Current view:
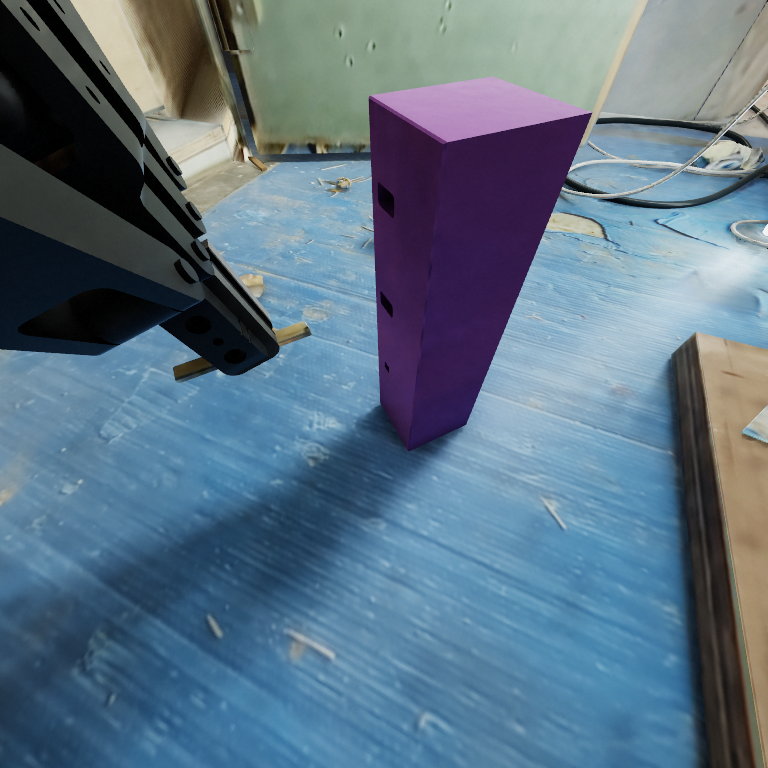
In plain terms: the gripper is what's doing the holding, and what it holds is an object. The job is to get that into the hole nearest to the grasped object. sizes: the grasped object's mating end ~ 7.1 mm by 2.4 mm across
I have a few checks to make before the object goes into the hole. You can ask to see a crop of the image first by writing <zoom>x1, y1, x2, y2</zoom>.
<zoom>230, 260, 420, 450</zoom>
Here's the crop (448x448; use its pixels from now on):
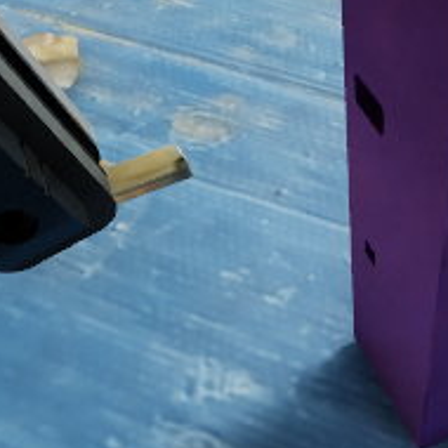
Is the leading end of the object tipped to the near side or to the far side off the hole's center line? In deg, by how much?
near side, 4.3°
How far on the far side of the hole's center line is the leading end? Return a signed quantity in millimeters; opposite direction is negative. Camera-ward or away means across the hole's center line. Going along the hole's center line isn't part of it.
2.4
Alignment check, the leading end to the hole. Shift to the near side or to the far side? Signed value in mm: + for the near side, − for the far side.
2.4
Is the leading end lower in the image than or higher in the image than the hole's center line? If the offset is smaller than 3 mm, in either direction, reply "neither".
neither
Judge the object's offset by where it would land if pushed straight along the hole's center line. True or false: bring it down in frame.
True
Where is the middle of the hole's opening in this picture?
[368, 104]
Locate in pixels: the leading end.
[187, 158]
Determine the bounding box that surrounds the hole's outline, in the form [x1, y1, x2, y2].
[354, 70, 383, 139]
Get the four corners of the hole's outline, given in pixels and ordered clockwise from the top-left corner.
[354, 70], [383, 109], [383, 139], [355, 100]
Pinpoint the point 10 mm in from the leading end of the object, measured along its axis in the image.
[130, 179]
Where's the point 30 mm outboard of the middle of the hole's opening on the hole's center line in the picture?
[206, 159]
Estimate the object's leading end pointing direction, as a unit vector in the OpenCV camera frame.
[0.91, -0.37, 0.17]
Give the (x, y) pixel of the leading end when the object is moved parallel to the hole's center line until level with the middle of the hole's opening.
[362, 100]
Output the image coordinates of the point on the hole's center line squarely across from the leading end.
[191, 164]
